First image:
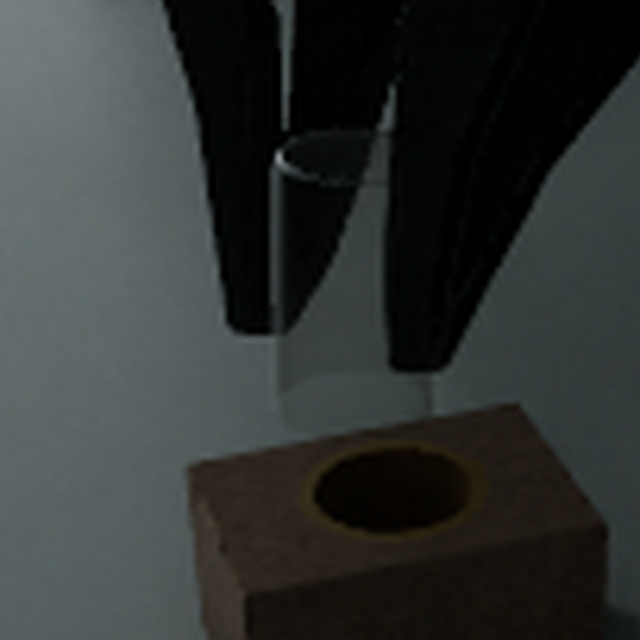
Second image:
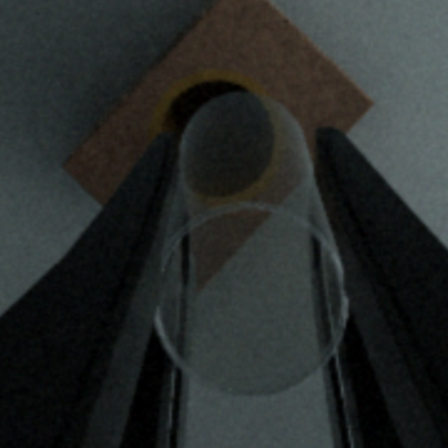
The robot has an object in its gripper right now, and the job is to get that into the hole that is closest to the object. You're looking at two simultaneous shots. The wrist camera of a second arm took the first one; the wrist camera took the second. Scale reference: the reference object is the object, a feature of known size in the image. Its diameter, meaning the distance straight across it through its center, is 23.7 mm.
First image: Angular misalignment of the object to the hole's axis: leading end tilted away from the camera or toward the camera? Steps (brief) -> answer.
If it were straight, the object would be seen about 60° from end-on
It's seen about 63° from end-on
Its tail end leans 63 - 60 = 3° away from the camera, so its leading end points toward the camera
Answer: toward
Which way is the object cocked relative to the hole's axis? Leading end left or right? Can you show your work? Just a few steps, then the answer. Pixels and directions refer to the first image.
Leading end at (354, 406)
30 mm back along its center line: (355, 221)
If it were straight, that would be at (347, 225)
The difference has a component of 7.5 px right
At about 7.02 px/mm, that's 7.5 / 7.02 = 1.1 mm
Its tail end leans asin(1.1 / 30) = 2° that way, so its leading end points left
Answer: left
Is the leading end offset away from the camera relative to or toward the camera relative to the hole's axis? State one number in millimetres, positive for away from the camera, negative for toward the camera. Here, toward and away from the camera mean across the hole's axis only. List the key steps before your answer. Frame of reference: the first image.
The first image: leading end at (354, 406), hole at (393, 489)
The second image: leading end at (243, 154), hole at (217, 138)
Let g be the gap along the axis, d the offset away from the first image's camera, and s the offset to the right in the first image
s ≈ -5.5 mm
In the first image it looks 12.8 mm out along the axis: 0.85 g + 0.53 d + 0.01 s = 12.8
In the second image it looks 5.1 mm across the axis (right is positive): 0.58 d - 0.81 s = 5.1
Solving: g = 14.4 mm, d = 1.1 mm
Answer: +1.1
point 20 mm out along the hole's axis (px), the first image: (389, 376)
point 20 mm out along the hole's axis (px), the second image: (214, 176)
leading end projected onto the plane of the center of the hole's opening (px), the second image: (241, 129)
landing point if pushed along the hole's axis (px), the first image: (357, 487)
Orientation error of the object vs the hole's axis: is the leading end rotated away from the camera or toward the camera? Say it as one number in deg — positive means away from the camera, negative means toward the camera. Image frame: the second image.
-4
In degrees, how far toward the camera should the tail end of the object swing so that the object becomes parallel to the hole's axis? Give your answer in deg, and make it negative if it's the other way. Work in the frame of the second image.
+4
